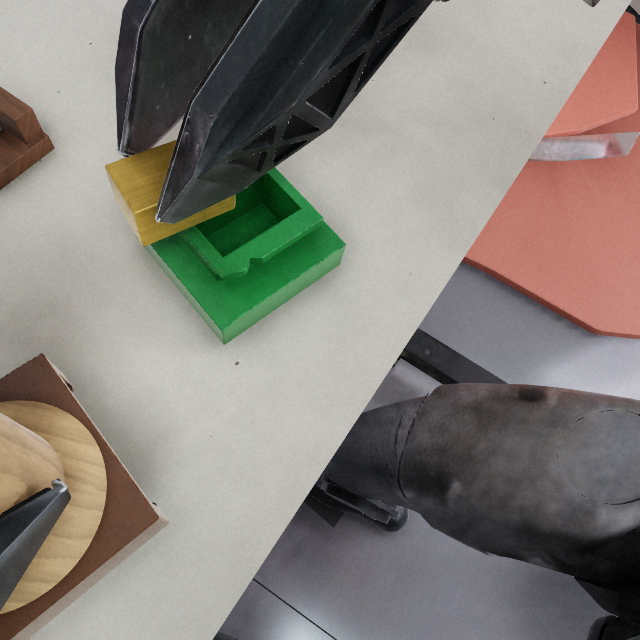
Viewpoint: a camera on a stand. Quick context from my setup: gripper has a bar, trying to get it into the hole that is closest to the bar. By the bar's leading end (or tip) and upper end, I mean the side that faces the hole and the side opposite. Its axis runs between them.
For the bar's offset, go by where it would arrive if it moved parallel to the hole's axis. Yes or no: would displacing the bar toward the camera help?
No
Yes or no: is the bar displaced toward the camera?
Yes
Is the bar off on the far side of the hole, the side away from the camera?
No
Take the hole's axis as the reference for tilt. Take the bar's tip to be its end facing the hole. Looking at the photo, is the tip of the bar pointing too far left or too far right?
It's pointing too far left.
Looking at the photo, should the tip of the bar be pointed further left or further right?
It should be pointed further right.
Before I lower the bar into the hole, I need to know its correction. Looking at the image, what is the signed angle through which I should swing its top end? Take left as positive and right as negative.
2°
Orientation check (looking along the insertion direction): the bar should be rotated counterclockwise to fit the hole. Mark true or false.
True
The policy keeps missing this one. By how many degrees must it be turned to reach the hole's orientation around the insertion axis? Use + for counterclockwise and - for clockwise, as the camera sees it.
8°
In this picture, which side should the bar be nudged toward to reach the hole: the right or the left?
It should be nudged toward the right.
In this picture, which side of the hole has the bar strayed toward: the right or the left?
It has strayed toward the left.
